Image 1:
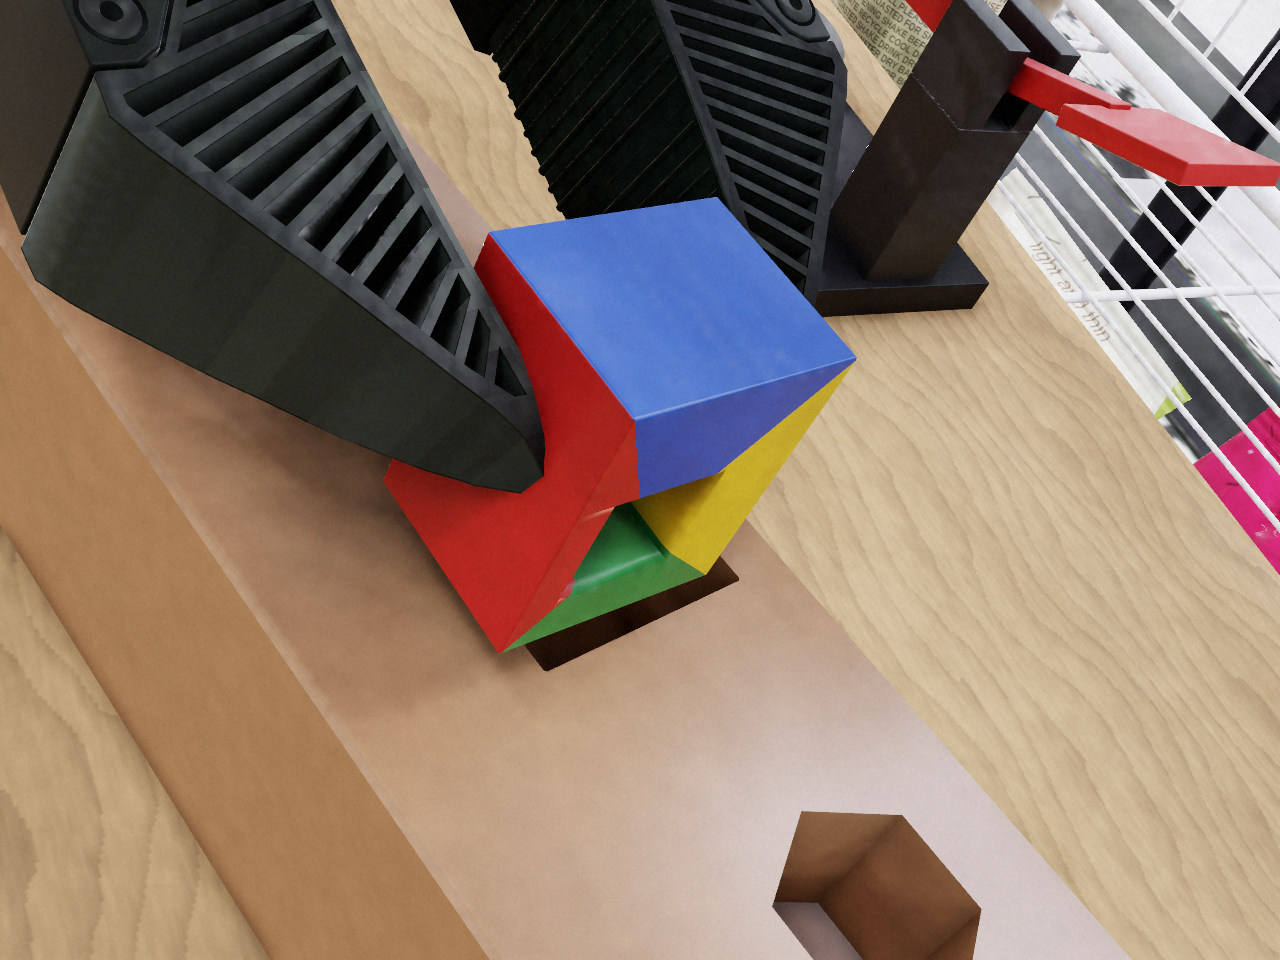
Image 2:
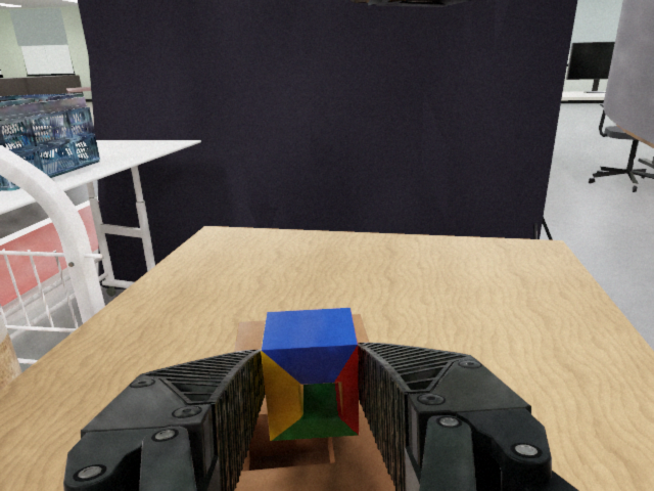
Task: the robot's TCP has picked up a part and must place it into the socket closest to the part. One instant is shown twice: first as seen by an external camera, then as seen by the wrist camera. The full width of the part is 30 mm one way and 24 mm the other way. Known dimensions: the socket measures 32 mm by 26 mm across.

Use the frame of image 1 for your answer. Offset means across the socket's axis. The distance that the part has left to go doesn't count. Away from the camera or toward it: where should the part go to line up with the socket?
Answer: Away from it
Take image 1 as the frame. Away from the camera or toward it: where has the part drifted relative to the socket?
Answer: Toward it
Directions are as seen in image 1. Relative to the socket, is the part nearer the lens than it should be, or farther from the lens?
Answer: Nearer
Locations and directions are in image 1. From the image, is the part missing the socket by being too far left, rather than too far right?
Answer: Yes
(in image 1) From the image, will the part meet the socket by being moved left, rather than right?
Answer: No
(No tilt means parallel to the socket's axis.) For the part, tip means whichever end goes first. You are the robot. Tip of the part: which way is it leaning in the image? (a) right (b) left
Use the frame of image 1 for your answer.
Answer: b
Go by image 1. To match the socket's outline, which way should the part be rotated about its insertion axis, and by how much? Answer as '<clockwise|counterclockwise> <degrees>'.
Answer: counterclockwise 3
